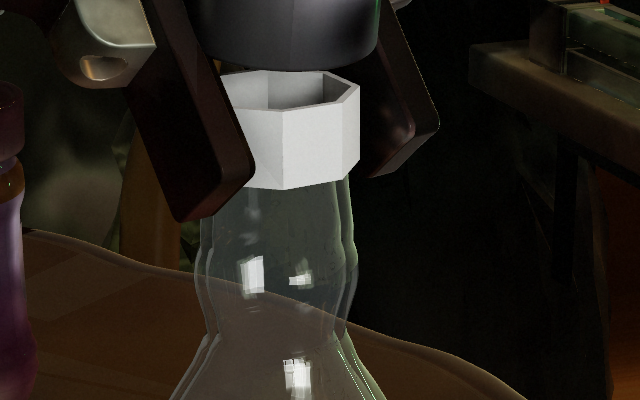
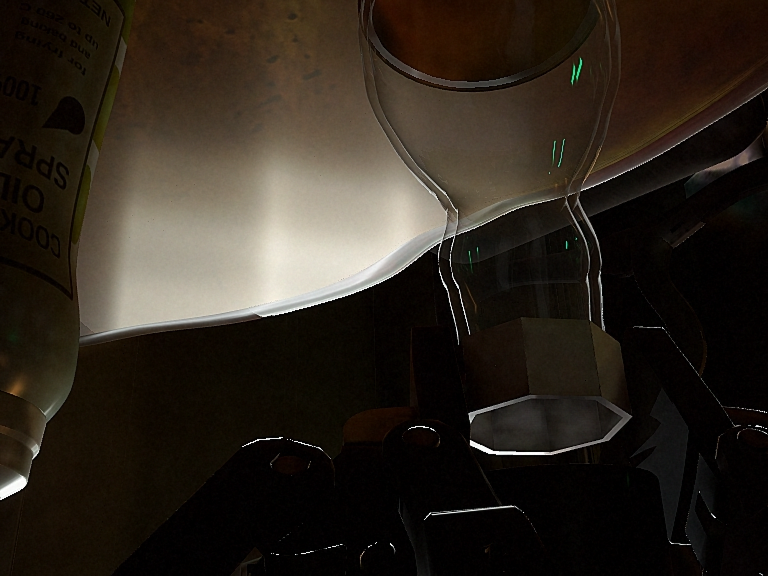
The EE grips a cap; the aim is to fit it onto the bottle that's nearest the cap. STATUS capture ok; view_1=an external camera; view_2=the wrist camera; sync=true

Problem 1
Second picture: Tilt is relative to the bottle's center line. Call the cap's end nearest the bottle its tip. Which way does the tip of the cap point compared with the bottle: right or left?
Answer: Right
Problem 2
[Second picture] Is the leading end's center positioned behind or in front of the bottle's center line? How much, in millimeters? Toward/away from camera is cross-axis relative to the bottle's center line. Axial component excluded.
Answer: 0.7 mm behind
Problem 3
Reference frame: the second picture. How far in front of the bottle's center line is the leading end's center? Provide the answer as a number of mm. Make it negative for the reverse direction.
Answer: -0.7
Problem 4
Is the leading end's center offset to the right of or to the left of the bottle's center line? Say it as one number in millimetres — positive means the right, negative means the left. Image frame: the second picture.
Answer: +0.2
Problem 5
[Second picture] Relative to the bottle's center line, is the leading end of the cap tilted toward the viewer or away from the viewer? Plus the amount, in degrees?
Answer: 7° toward
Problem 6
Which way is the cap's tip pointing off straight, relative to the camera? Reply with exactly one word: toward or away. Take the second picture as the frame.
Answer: toward
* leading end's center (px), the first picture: (277, 36)
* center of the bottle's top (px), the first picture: (274, 88)
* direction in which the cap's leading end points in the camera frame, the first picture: [-0.07, 0.90, 0.42]
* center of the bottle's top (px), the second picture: (541, 427)
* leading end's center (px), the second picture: (550, 481)
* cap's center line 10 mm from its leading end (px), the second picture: (555, 543)
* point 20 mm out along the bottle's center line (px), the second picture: (556, 545)
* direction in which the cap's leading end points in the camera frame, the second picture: [-0.02, -0.93, 0.37]
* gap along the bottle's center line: 9.4 mm
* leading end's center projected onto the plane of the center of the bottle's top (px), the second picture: (543, 428)
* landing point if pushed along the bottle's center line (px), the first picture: (278, 88)
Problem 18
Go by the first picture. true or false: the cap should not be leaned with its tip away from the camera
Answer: true
